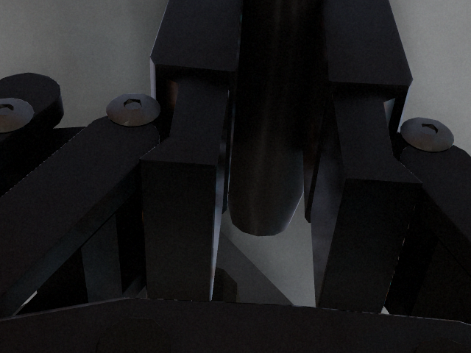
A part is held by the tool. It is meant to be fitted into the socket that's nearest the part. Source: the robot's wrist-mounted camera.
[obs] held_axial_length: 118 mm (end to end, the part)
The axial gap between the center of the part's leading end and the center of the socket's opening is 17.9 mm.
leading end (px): [259, 223]
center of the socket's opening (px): [197, 296]
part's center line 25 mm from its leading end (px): [277, 47]
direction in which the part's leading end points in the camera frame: [-0.08, 0.86, 0.51]
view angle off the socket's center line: 35°
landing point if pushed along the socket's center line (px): [252, 303]

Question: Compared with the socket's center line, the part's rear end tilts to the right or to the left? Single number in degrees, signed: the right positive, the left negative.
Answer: 1

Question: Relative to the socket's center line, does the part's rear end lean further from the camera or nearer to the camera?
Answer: further

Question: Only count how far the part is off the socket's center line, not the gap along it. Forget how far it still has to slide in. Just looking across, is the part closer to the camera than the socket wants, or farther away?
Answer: closer

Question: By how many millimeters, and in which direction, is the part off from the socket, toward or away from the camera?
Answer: 0.9 mm toward the camera
